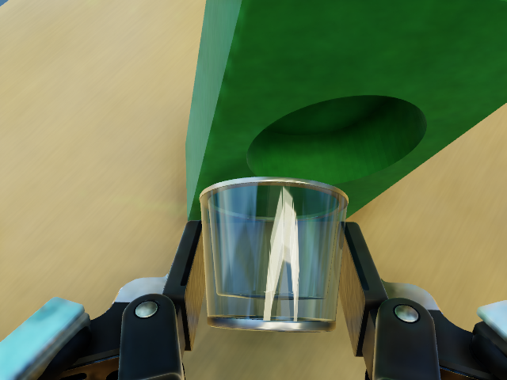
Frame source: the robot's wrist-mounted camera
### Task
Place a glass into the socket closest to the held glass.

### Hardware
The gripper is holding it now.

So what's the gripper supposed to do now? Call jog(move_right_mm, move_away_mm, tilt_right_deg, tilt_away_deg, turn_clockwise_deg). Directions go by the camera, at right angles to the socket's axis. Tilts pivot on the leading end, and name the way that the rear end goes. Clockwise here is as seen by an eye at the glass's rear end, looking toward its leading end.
jog(21.6, -12.7, 8, -4, 0)
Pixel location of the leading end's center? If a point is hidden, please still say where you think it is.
[273, 200]
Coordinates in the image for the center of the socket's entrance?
[333, 150]
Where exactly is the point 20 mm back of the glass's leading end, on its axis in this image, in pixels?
[272, 260]
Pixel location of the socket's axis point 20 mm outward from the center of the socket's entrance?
[346, 211]
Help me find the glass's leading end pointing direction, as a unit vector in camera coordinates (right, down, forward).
[0.03, -0.95, 0.30]
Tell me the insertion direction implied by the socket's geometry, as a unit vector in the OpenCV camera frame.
[-0.10, -0.91, 0.39]
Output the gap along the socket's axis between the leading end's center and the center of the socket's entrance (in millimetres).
8
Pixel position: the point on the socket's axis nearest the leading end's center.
[338, 174]
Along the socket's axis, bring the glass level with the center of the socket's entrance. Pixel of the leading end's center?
[270, 179]
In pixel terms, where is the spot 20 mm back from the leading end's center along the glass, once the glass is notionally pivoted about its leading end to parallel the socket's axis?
[280, 259]
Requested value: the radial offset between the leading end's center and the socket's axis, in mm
25
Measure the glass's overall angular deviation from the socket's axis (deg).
9
